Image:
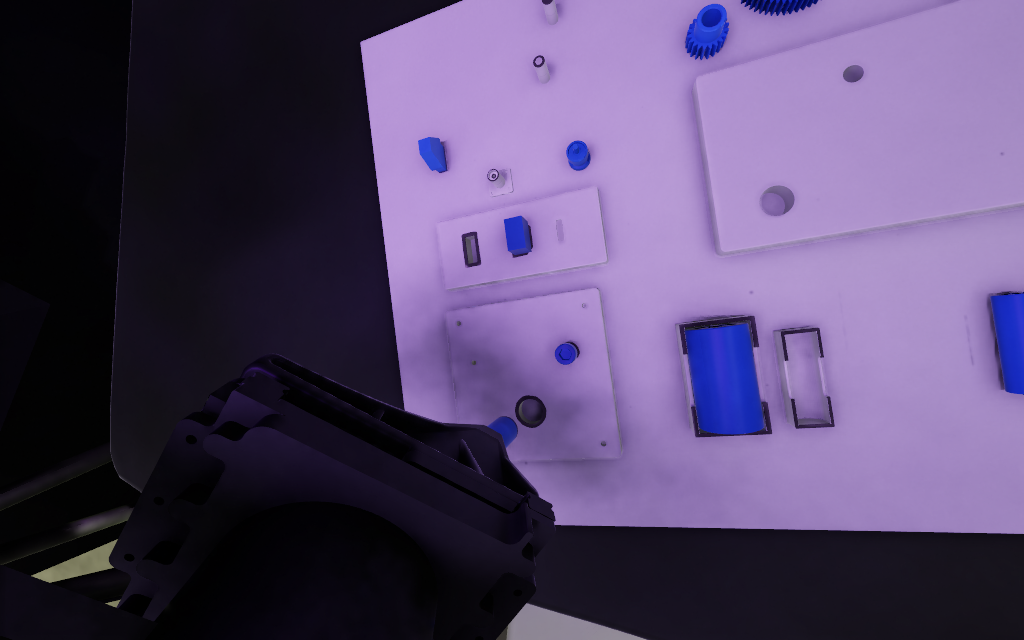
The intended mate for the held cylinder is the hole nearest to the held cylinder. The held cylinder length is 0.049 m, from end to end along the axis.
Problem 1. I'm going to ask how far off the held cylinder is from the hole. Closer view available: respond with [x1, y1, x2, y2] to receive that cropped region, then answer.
[480, 360, 580, 460]
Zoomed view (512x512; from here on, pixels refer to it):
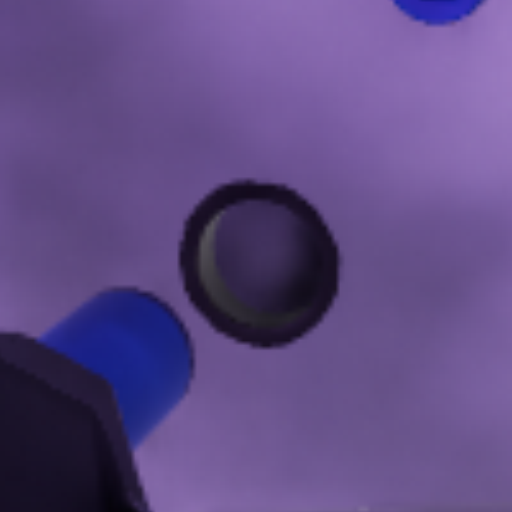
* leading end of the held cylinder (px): [130, 354]
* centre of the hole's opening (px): [259, 264]
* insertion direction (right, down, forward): [0.29, -0.01, 0.96]
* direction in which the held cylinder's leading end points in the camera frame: [0.31, -0.02, 0.95]
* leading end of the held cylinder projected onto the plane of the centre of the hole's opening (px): [205, 286]
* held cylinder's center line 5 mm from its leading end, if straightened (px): [116, 366]
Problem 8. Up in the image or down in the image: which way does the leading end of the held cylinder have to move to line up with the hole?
up
